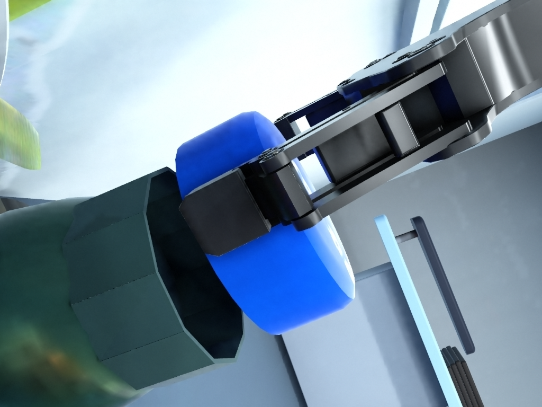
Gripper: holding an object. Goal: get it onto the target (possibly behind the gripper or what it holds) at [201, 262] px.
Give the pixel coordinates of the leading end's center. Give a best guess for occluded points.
[235, 235]
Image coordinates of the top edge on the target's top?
[164, 166]
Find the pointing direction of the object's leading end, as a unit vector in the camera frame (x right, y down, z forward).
[-0.87, 0.45, 0.18]
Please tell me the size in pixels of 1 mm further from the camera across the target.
1.1
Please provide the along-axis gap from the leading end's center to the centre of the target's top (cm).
1.01
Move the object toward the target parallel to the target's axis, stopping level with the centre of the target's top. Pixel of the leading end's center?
[209, 246]
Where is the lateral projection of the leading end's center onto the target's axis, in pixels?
[229, 251]
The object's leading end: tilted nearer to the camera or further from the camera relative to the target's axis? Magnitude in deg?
1° further
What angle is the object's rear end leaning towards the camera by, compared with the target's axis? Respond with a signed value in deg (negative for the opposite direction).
1
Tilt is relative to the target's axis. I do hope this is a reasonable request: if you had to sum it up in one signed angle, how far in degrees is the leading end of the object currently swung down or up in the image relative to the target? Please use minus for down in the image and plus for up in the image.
-6°
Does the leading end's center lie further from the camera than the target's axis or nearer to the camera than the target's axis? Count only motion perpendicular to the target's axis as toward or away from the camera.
Further
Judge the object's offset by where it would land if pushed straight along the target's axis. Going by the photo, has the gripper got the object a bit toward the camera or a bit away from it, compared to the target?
A bit away from the camera, 14.1 mm.
